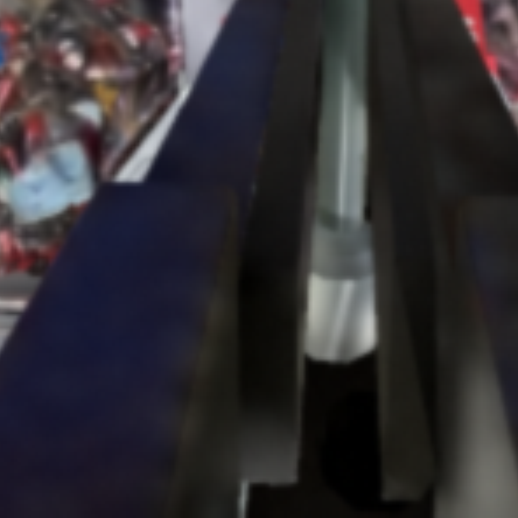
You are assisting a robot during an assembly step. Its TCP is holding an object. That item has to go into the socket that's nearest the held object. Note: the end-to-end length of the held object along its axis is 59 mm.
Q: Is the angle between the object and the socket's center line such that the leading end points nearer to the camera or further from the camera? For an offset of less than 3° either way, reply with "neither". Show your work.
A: If it were straight, the object would be seen about 42° from end-on
It's seen about 50° from end-on
Its back end leans 50 - 42 = 8° further from the camera, so its leading end points nearer to the camera
Answer: Nearer
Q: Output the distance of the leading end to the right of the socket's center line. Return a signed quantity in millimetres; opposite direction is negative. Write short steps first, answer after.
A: Leading end at (332, 334), socket at (373, 446)
Gap along the axis ≈ 20.5 mm
Pushed straight in, it lands at (323, 483)
Its miss has a component of 47.3 px to the left
Scale that way ≈ 8.61 px/mm
Offset = 47.3 / 8.61 = 5.5 mm
Answer: -5.5
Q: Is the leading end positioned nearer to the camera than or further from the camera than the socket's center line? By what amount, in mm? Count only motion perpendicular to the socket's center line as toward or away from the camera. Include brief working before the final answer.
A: Leading end at (332, 334), socket at (373, 446)
Gap along the axis ≈ 20.5 mm
Pushed straight in, it lands at (323, 483)
Its miss has a component of 44.7 px nearer to the camera
Scale that way ≈ 9.51 px/mm
Offset = 44.7 / 9.51 = 4.7 mm
Answer: Nearer, 4.7 mm
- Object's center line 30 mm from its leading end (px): (346, 61)
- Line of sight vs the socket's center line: 37°
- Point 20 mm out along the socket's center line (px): (384, 306)
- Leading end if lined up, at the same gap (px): (384, 302)
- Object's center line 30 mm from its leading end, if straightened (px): (346, 81)
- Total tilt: 8°
